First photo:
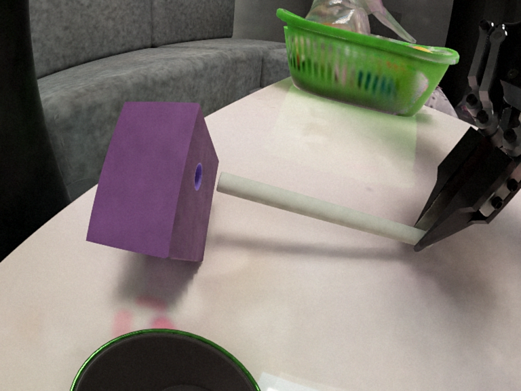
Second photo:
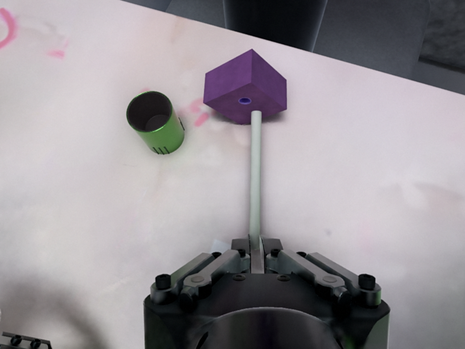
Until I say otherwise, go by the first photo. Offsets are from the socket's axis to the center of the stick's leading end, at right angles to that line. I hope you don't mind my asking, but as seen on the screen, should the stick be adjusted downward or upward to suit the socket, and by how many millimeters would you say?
Upward, 0.8 mm
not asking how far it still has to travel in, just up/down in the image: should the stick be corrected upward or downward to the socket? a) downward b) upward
b
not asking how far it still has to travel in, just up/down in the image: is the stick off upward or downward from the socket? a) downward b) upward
a
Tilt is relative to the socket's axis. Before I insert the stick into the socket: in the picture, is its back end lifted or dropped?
Dropped
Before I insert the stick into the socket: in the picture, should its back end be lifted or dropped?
Lifted
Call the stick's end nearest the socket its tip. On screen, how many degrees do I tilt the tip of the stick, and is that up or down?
9.2°, down
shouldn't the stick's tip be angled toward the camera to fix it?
no
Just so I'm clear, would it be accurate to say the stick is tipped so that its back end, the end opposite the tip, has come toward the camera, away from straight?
No
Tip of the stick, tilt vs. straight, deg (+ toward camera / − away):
7.1°
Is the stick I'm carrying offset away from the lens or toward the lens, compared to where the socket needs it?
It's offset away from the lens.
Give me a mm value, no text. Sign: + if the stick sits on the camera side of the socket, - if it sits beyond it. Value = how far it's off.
-11.5
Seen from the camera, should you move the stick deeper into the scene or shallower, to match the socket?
Shallower
